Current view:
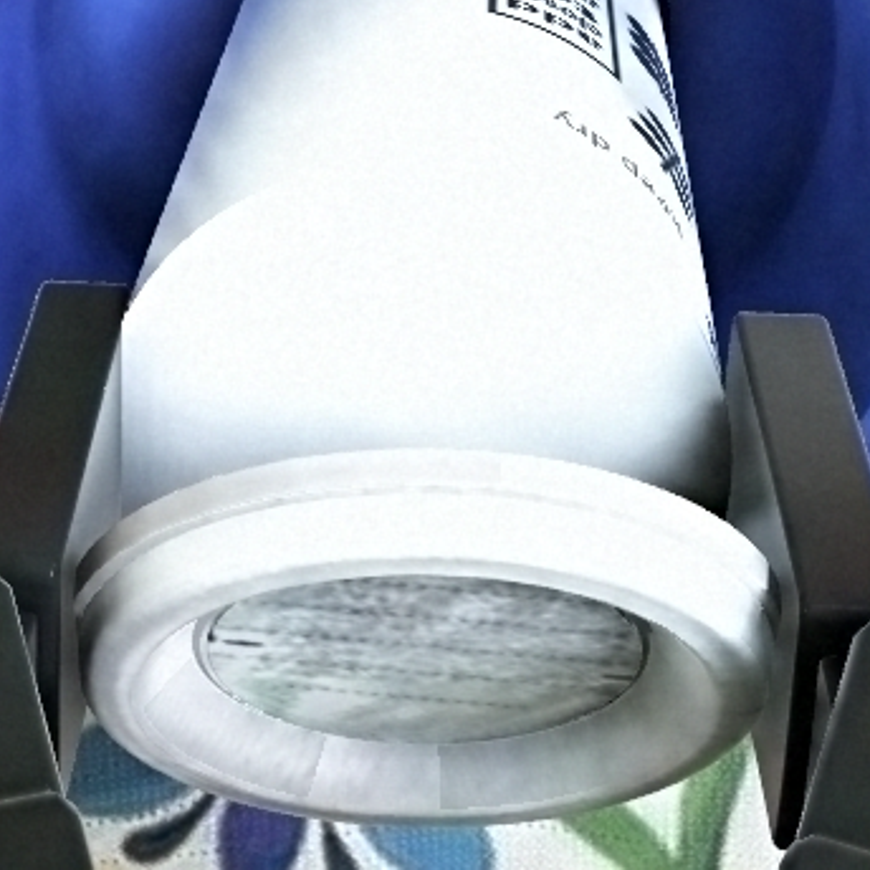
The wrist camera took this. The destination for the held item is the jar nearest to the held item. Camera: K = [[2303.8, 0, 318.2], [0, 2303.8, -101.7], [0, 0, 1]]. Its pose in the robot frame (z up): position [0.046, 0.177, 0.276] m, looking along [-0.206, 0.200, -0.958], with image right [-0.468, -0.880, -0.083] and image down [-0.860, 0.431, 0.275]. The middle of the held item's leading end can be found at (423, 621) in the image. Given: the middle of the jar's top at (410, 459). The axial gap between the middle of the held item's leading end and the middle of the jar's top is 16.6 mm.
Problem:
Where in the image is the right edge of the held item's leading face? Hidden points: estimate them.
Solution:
(783, 629)
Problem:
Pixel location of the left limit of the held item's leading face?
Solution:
(64, 613)
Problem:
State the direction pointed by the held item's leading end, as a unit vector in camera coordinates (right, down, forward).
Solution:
[0.02, -0.75, 0.67]
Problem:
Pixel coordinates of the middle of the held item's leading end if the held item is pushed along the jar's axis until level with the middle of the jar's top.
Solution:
(431, 497)
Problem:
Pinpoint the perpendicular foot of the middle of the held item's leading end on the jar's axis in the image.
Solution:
(399, 579)
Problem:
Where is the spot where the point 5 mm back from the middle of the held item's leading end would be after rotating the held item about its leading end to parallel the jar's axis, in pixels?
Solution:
(420, 663)
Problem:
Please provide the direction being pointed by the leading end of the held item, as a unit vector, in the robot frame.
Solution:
[0.49, -0.21, -0.84]
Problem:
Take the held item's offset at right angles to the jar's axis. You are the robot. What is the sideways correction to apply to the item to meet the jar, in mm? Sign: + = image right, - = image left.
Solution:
-1.9 mm
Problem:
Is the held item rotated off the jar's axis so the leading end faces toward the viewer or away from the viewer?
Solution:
toward
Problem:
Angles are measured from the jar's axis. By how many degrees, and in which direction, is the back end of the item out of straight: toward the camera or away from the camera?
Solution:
32°, away from the camera
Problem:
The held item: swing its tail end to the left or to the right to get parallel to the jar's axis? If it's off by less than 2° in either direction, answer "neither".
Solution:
left
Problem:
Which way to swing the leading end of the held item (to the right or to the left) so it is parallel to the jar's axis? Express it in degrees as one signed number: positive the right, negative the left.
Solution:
5
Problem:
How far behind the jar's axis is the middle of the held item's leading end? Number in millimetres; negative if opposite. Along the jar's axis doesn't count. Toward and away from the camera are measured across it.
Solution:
3.1
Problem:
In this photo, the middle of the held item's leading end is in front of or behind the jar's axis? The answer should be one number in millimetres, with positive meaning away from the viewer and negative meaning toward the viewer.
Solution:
3.1
